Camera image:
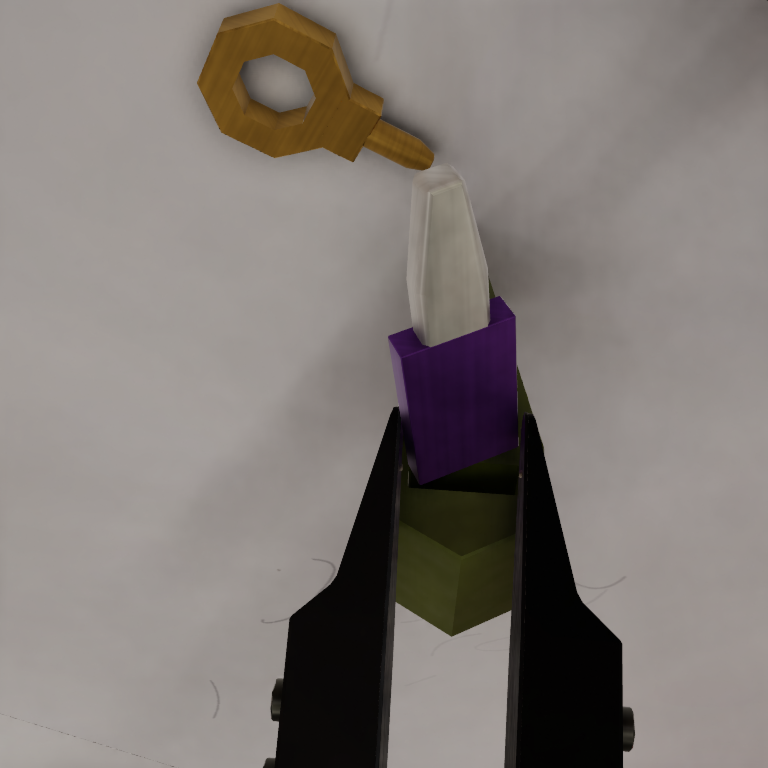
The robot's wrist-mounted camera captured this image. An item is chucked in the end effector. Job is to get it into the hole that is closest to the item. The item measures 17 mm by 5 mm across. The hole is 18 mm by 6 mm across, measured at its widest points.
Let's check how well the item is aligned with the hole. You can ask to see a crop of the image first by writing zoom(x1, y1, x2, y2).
zoom(330, 140, 760, 570)
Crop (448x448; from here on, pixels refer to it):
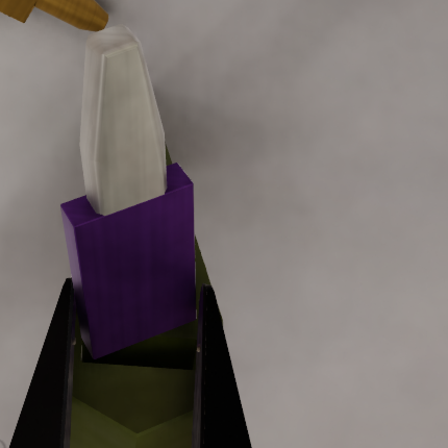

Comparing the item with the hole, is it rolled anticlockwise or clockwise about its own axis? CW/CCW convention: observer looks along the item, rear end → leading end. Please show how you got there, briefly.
Across its leading end, its midline runs from [87, 349] to [189, 309]
Matched to the hole, that would run from [83, 329] to [196, 328]
So it's rolled about 26° anticlockwise
Answer: anticlockwise

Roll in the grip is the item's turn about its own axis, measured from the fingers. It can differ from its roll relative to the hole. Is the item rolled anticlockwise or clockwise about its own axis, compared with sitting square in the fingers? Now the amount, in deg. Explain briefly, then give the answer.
Across its leading end, its midline runs from [87, 349] to [189, 309]
Square in the fingers, that would run from [83, 328] to [196, 329]
So it's rolled about 27° anticlockwise
Answer: 27° anticlockwise

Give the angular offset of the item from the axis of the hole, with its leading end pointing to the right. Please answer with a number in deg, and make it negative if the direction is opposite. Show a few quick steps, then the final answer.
Leading end at [139, 328]
50 mm back along its center line: [113, 50]
If it were straight, that would be at [169, 55]
The difference has a component of 55.5 px to the left
At about 8.91 px/mm, that's 55.5 / 8.91 = 6.2 mm
Its rear end leans asin(6.2 / 50) = 7° that way, so its leading end points to the right
Answer: 7

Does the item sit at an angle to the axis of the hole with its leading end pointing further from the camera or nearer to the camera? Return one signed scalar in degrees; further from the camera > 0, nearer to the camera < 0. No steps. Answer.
-1

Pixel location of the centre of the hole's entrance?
[139, 350]

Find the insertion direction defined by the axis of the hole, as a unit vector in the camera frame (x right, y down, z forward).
[0.00, 0.67, 0.74]

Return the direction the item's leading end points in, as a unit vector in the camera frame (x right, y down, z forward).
[0.12, 0.69, 0.72]

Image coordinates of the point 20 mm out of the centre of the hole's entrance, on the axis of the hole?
[149, 265]

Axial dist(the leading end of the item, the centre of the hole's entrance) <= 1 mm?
no

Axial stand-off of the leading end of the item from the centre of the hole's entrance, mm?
5.6 mm

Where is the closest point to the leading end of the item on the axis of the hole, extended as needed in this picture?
[142, 328]

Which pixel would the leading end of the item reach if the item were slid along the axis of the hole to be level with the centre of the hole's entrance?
[136, 351]
